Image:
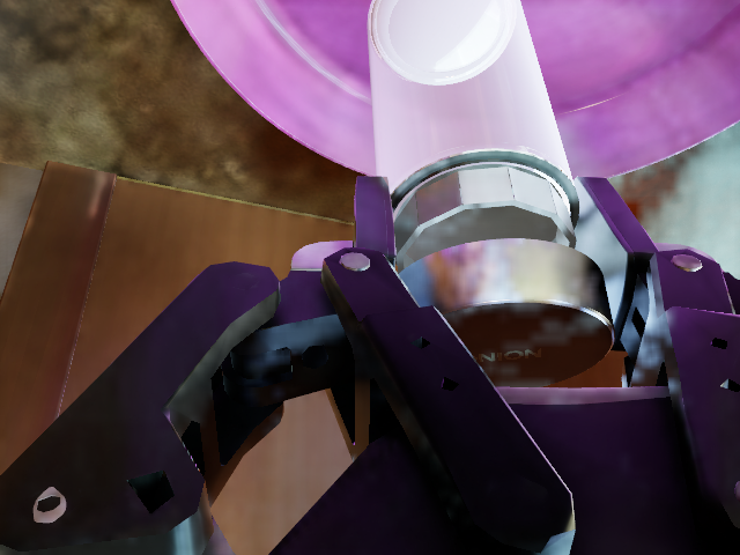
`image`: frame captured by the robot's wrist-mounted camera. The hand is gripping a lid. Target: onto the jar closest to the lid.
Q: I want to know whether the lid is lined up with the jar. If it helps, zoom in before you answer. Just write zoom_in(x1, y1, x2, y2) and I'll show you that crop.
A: zoom_in(350, 90, 670, 410)
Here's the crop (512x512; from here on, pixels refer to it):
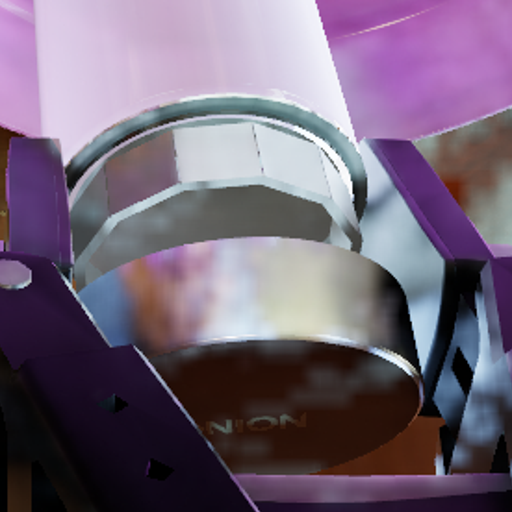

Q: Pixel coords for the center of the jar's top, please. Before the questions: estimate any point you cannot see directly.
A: (217, 276)

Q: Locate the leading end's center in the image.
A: (227, 330)

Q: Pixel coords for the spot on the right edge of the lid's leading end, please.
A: (406, 308)

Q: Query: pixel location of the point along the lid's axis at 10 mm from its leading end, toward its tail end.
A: (235, 403)

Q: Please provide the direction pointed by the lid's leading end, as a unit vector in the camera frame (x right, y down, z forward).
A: [-0.02, -0.86, 0.50]

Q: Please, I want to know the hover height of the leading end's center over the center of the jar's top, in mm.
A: 9.1 mm

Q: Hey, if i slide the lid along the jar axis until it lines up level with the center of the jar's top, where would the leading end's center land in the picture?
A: (217, 274)

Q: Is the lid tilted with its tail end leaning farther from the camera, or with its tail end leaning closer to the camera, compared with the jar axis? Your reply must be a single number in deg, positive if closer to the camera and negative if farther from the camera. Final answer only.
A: -7

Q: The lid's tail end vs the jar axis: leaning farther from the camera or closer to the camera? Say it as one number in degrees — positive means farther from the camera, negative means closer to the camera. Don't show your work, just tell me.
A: 7

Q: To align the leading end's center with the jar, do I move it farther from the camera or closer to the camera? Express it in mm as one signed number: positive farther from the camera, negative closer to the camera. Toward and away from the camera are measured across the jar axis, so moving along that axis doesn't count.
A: 0.3

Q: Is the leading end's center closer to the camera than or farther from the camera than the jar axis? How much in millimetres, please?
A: Closer, 0.3 mm
